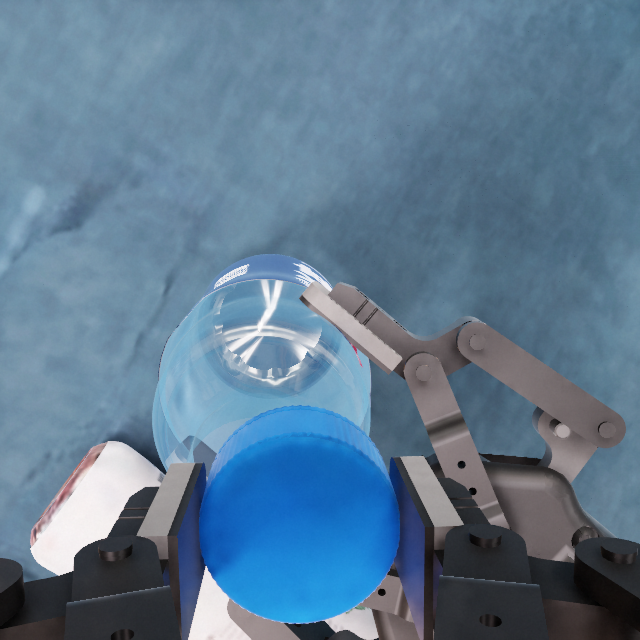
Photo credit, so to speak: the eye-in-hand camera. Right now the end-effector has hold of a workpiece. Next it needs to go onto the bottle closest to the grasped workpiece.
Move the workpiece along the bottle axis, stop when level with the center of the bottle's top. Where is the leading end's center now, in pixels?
[298, 484]
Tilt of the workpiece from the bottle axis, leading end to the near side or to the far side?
far side
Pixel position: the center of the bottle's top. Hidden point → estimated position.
[256, 487]
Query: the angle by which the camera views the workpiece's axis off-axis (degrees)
23
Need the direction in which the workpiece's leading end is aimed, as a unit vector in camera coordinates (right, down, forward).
[-0.05, -0.16, 0.99]
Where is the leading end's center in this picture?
[298, 492]
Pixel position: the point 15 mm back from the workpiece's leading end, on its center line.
[299, 521]
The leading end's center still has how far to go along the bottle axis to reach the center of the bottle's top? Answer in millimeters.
4.0 mm
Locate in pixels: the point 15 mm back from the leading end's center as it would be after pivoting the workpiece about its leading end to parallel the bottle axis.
[300, 524]
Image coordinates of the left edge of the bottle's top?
[181, 487]
